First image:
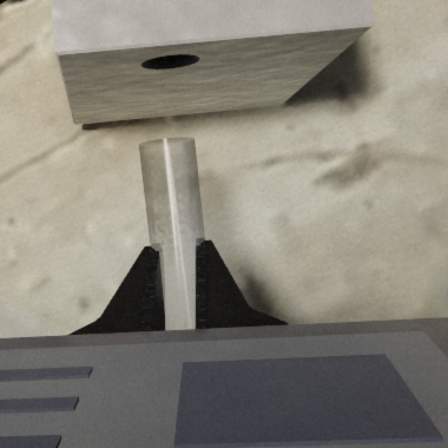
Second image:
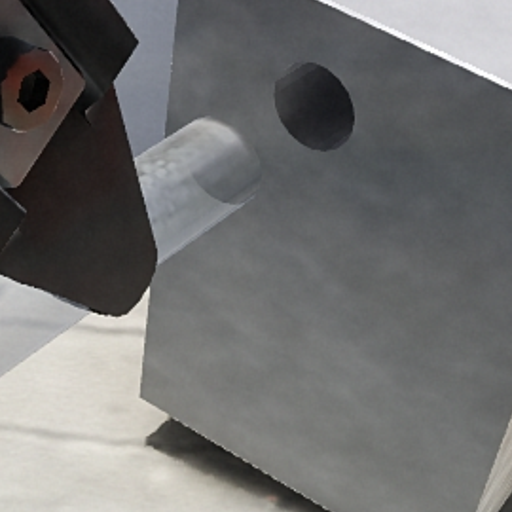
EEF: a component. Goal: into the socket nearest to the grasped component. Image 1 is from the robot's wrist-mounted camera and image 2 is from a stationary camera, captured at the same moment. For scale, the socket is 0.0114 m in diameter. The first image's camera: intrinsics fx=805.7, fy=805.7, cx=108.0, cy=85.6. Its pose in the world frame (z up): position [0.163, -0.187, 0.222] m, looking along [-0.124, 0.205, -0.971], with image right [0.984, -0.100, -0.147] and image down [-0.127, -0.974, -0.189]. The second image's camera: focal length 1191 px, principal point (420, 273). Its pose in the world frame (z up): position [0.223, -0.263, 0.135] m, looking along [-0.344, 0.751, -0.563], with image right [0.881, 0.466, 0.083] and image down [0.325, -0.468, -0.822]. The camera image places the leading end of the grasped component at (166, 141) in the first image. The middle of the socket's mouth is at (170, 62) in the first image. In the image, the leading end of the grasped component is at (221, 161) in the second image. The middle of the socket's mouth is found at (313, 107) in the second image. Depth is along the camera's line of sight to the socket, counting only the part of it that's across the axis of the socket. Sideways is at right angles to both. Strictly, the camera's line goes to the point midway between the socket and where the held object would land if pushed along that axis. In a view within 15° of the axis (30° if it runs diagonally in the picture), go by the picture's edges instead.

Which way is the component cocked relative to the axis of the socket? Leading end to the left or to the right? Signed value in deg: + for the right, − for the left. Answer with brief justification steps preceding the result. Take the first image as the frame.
Leading end at (166, 141)
30 mm back along its center line: (184, 302)
If it were straight, that would be at (184, 302)
The difference has a component of 0.3 px to the right
At about 5.44 px/mm, that's 0.3 / 5.44 = 0.1 mm
Its tail end leans asin(0.1 / 30) = 0° that way
So: 0

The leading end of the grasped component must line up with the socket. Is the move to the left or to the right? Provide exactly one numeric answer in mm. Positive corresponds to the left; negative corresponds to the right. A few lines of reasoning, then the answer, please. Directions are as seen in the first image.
Leading end at (166, 141), socket at (170, 62)
Gap along the axis ≈ 15.1 mm
Pushed straight in, it lands at (158, 65)
Its miss has a component of 12.7 px to the left
Scale that way ≈ 5.15 px/mm
Offset = 12.7 / 5.15 = 2.5 mm
So: -2.5

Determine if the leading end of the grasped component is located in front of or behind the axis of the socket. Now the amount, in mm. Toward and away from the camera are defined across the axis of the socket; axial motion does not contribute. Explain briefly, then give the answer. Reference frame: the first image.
The first image: leading end at (166, 141), socket at (170, 62)
The second image: leading end at (221, 161), socket at (313, 107)
Let g be the gap along the axis, d the offset away from the first image's camera, and s the offset to the right in the first image
s ≈ -2.5 mm
In the first image it looks 15.1 mm out along the axis: 0.97 g + 0.23 d = 15.1
In the second image it looks -0.7 mm across the axis (down is positive): 0.68 d + 0.73 s = -0.7
Solving: g = 15.2 mm, d = 1.7 mm
So: 1.7 mm behind

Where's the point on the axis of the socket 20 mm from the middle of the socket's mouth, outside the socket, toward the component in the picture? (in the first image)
(182, 165)

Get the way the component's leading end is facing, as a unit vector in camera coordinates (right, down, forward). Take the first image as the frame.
[-0.10, -0.97, 0.20]

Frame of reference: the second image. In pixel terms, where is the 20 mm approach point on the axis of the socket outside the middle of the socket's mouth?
(214, 174)

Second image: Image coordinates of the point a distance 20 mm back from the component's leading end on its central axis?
(102, 240)

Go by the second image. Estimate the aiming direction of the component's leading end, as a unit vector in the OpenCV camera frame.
[0.47, -0.47, 0.75]

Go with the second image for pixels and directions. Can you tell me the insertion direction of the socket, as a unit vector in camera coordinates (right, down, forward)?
[0.47, -0.47, 0.75]

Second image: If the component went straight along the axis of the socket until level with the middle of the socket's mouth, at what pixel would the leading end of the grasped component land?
(295, 112)
